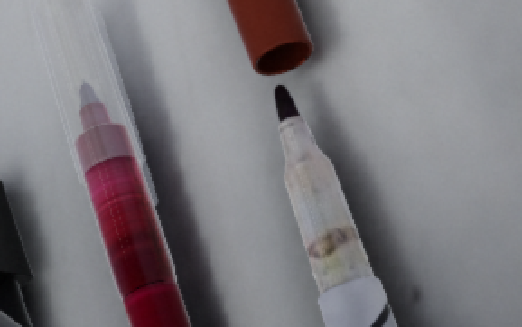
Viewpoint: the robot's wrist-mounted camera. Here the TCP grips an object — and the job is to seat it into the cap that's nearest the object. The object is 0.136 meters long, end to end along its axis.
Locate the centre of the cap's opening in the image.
(283, 58)

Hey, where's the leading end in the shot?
(278, 85)

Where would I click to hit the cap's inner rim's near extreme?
(279, 46)

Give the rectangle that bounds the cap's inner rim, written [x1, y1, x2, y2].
[258, 43, 309, 73]

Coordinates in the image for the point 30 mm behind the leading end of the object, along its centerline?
(335, 250)

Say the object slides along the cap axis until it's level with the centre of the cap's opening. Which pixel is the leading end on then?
(271, 68)

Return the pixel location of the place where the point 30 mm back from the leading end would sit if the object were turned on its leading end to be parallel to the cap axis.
(341, 248)

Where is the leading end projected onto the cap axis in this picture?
(290, 76)

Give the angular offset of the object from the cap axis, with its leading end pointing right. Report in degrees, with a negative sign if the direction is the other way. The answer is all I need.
+2

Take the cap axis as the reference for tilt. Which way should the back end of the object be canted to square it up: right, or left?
It should be canted right.

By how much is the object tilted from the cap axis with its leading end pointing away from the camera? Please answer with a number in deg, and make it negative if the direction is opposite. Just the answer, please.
0

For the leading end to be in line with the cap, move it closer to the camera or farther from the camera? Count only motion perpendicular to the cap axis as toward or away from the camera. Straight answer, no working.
Closer

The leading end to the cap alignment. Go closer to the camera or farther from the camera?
Closer

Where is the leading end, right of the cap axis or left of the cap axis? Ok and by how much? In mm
Left, 2 mm

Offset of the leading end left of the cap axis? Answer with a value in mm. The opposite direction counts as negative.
+2
